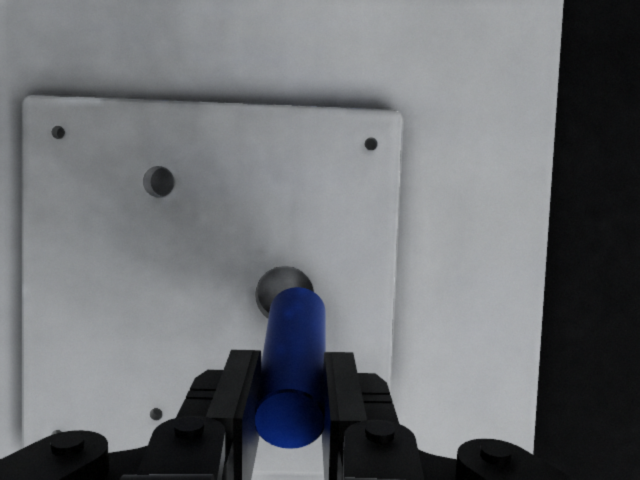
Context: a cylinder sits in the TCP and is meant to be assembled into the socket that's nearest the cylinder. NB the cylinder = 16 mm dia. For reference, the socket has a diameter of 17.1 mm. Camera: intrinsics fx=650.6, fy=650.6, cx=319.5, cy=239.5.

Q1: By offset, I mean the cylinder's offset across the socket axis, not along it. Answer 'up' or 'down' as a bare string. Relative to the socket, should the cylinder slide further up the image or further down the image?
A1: up

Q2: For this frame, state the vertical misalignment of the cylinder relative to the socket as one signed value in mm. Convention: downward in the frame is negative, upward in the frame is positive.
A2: -4 mm

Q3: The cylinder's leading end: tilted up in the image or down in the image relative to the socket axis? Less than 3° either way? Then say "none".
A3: Up

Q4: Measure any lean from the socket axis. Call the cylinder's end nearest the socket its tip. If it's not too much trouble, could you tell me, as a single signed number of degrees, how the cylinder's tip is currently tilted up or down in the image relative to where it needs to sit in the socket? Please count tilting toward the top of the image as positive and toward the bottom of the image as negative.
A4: +18°

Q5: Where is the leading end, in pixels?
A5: (297, 311)

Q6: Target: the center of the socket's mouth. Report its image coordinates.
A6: (284, 295)

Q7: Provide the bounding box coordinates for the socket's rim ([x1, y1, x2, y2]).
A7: [255, 266, 313, 323]

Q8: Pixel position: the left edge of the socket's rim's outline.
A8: (255, 295)

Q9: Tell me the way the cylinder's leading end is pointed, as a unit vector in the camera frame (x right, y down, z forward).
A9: [0.01, -0.39, 0.92]

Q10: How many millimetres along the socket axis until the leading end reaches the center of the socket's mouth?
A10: Unclear from nearly end-on: about 0 to 11 mm. A side view would settle it.

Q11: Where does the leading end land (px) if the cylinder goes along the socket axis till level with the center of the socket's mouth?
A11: (297, 307)

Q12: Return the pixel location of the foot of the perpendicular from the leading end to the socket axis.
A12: (283, 298)
